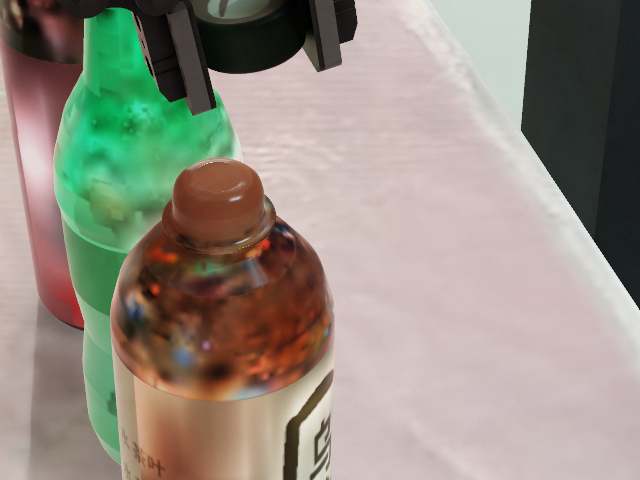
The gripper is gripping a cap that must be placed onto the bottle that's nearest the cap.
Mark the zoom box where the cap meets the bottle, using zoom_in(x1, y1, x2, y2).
zoom_in(140, 0, 420, 280)
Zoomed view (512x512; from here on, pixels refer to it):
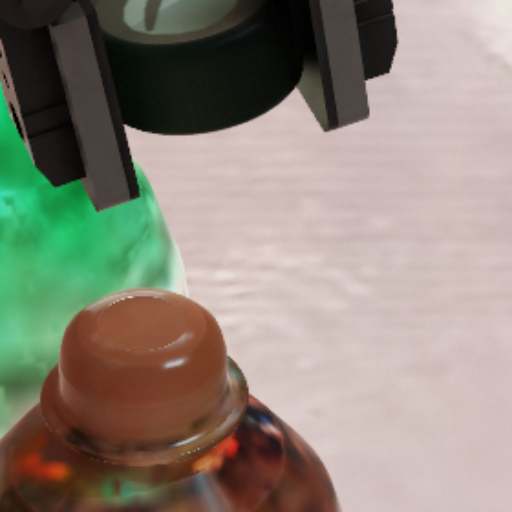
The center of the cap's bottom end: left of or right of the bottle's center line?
right
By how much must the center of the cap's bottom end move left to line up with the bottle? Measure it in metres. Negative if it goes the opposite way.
0.011
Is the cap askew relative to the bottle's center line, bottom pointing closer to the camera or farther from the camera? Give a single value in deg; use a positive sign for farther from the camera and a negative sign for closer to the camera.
-3
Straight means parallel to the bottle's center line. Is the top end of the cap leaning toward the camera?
No
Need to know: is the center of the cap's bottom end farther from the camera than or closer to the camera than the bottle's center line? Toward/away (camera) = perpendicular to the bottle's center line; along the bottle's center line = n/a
farther
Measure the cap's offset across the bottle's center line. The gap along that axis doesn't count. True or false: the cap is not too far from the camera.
False
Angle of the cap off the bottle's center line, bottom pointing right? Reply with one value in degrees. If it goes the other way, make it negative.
10
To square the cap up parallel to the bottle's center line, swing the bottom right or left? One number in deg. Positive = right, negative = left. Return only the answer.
-10
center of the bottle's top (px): (141, 323)
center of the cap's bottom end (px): (203, 87)
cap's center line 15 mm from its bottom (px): (184, 1)
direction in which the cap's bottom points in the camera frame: [0.17, 0.78, 0.60]
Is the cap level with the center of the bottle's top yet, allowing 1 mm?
no
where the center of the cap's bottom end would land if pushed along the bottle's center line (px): (209, 280)
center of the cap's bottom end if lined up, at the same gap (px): (133, 128)
